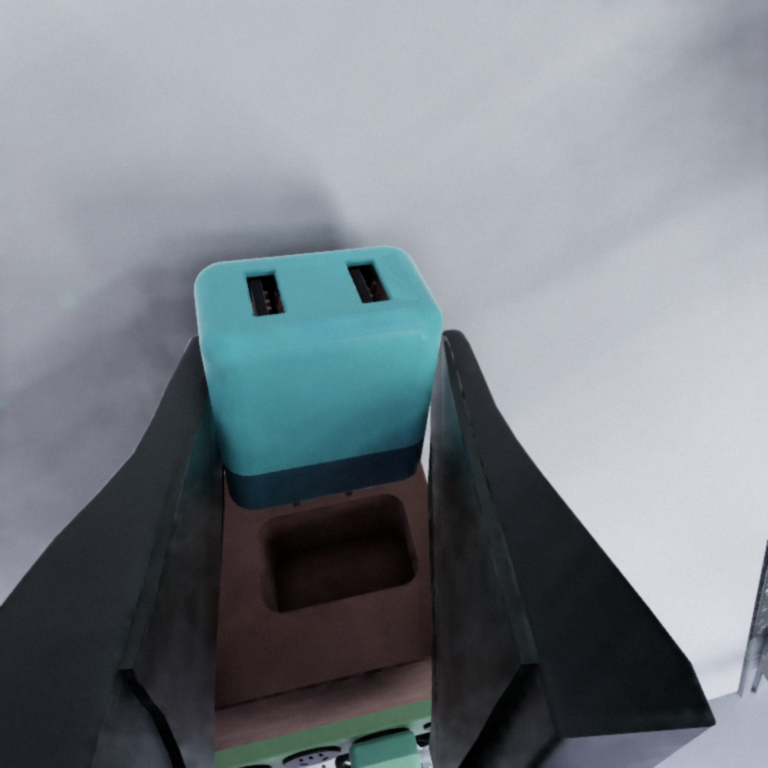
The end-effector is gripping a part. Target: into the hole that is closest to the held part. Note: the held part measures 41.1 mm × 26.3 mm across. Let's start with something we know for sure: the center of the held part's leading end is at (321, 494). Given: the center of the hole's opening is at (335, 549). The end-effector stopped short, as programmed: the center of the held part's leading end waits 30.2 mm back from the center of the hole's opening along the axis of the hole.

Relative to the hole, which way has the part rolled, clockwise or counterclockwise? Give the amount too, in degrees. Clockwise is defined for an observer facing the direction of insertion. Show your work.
Across its leading end, its midline runs from (291, 500) to (349, 489)
Matched to the hole, that would run from (291, 498) to (349, 490)
So it's rolled about 4° counterclockwise
So: Counterclockwise, 4°
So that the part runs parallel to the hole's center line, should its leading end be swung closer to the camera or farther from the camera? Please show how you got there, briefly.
If it were straight, the part would be seen about 31° from end-on
It's seen about 35° from end-on
Its tail end leans 35 - 31 = 4° farther from the camera, so its leading end points closer to the camera
So: Farther
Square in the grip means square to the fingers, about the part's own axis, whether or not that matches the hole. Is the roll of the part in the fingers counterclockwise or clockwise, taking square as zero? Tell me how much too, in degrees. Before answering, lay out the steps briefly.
Across its leading end, its midline runs from (291, 500) to (349, 489)
Square in the fingers, that would run from (291, 495) to (350, 493)
So it's rolled about 12° counterclockwise
So: Counterclockwise, 12°
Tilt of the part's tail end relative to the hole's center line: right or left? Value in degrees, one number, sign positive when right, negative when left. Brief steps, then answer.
Leading end at (321, 494)
50 mm back along its center line: (318, 335)
If it were straight, that would be at (282, 353)
The difference has a component of 39.8 px right
At about 5.53 px/mm, that's 39.8 / 5.53 = 7.2 mm
Its tail end leans asin(7.2 / 50) = 8° that way, so its leading end points left
So: 8
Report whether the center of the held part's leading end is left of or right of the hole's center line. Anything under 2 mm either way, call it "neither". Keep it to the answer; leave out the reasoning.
neither
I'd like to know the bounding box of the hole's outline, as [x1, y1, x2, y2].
[255, 490, 423, 617]
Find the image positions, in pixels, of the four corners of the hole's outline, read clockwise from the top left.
(255, 521), (399, 490), (423, 580), (263, 617)
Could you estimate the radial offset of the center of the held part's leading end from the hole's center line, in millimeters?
0.2 mm
